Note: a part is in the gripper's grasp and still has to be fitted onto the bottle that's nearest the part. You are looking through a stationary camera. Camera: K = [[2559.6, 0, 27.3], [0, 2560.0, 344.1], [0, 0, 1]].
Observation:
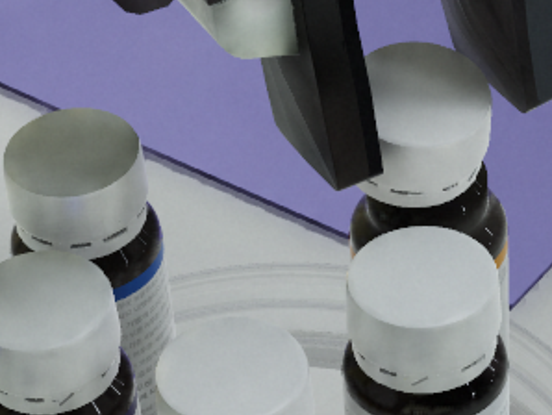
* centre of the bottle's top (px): (426, 177)
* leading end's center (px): (410, 155)
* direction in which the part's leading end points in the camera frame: [0.04, 0.61, 0.79]
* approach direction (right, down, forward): [0.13, 0.71, 0.69]
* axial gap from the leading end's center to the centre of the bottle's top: 8 mm
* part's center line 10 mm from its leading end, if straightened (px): (408, 103)
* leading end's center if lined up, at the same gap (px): (424, 139)
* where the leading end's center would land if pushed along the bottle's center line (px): (412, 193)

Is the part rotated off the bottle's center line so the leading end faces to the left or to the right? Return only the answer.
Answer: left

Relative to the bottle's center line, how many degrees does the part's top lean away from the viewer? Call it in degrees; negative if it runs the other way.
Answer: -8

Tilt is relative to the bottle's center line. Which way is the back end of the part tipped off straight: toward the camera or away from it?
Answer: The back end is tipped toward the camera.

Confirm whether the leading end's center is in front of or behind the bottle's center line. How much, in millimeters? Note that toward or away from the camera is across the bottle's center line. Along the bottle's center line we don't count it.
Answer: 3 mm in front

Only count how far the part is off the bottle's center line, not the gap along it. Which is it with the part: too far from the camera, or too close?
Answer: Too close to the camera, 3 mm.

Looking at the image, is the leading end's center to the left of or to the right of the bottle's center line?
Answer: left

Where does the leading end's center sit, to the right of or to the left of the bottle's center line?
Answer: left
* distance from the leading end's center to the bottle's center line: 4 mm
